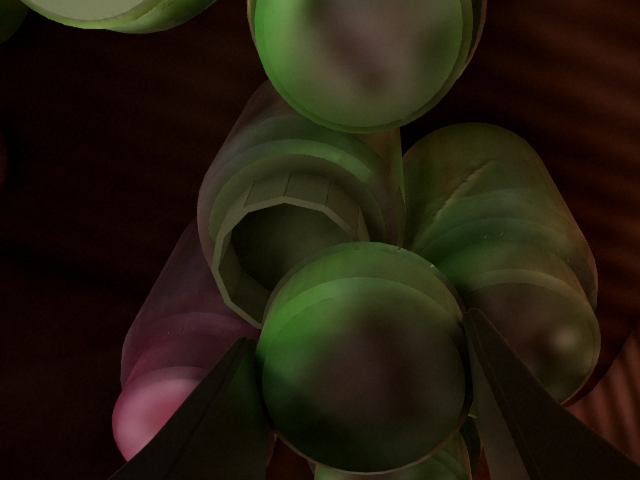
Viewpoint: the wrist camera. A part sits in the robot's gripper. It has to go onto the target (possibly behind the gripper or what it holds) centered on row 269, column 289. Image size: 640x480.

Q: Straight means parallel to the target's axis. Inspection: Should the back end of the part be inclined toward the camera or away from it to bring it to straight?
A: The back end should be inclined 7° away from the camera.
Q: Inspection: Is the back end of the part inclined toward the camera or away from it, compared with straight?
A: The back end is inclined 7° toward the camera.
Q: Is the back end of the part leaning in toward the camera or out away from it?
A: toward
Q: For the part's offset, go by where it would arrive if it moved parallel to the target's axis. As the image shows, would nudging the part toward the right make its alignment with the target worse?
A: Yes
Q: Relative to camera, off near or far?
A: Far
